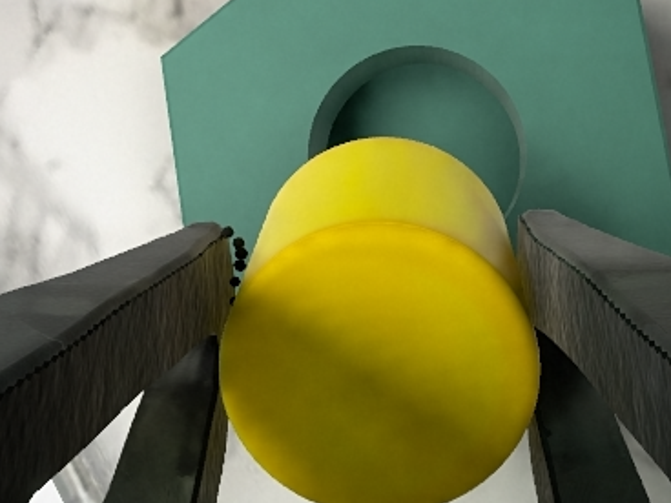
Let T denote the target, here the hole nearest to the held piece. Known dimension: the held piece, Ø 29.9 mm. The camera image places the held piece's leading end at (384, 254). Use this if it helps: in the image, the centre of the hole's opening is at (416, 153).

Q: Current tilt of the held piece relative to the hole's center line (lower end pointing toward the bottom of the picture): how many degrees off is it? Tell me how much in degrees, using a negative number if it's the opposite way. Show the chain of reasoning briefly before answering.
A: Lower end at (384, 254)
30 mm back along its center line: (378, 374)
If it were straight, that would be at (358, 265)
The difference has a component of 110.5 px toward the bottom of the picture
At about 10.99 px/mm, that's 110.5 / 10.99 = 10.1 mm
Its top leans asin(10.1 / 30) = 20° that way, so its lower end points toward the top of the picture
So: -20
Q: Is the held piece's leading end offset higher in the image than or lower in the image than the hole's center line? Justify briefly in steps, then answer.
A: Lower end at (384, 254), hole at (416, 153)
Gap along the axis ≈ 22.7 mm
Pushed straight in, it lands at (397, 248)
Its miss has a component of 94.8 px toward the bottom of the picture
Scale that way ≈ 7.02 px/mm
Offset = 94.8 / 7.02 = 13.5 mm
So: Lower
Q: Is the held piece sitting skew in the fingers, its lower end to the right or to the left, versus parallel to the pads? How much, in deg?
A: 0°
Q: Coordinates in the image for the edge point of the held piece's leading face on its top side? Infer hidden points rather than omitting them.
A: (384, 134)
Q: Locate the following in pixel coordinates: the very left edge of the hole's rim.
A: (307, 154)
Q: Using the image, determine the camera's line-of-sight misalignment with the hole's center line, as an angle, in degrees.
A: 5°
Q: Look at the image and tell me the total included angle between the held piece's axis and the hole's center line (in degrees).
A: 20°
